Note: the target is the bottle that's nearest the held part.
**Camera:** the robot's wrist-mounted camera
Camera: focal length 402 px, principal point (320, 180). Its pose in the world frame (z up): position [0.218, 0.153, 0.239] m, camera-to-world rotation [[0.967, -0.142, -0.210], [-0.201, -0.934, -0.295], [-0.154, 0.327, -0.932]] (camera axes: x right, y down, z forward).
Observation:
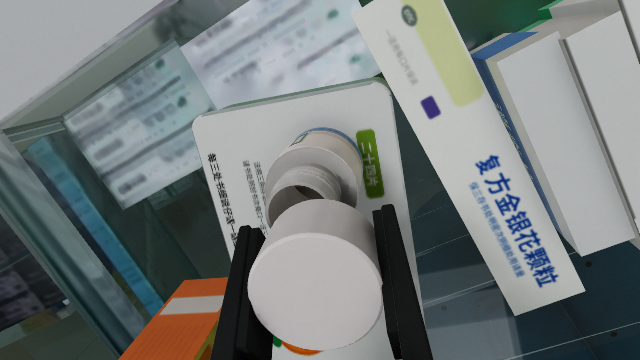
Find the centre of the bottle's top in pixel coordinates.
(299, 215)
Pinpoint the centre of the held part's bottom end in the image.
(323, 251)
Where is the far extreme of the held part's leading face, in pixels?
(305, 296)
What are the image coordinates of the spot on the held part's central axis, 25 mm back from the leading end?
(315, 293)
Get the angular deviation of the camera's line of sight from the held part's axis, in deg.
29.6°
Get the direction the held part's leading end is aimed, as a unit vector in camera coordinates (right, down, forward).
[0.10, -0.32, 0.94]
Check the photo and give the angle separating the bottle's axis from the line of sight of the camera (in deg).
27.0°
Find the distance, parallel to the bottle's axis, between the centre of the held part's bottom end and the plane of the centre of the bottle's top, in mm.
8.0 mm
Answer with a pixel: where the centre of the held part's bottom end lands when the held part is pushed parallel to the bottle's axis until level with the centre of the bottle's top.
(326, 241)
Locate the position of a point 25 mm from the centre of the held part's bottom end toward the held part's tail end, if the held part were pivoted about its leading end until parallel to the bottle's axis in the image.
(310, 293)
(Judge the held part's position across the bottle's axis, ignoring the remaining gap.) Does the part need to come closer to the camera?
Yes.
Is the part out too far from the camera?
Yes
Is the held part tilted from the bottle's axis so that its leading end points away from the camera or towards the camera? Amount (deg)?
away, 1.2°
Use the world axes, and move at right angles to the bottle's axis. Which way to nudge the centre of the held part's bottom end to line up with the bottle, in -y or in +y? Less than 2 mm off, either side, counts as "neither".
+y
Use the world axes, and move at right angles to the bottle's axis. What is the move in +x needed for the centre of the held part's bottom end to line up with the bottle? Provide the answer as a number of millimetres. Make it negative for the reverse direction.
-7.9
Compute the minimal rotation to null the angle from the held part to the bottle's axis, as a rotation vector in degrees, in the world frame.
[0, -3, 0]
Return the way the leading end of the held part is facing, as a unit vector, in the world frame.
[-0.05, 0.00, -1.00]
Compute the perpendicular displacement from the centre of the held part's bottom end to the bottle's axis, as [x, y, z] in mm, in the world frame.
[-7.9, 11.7, 0.0]
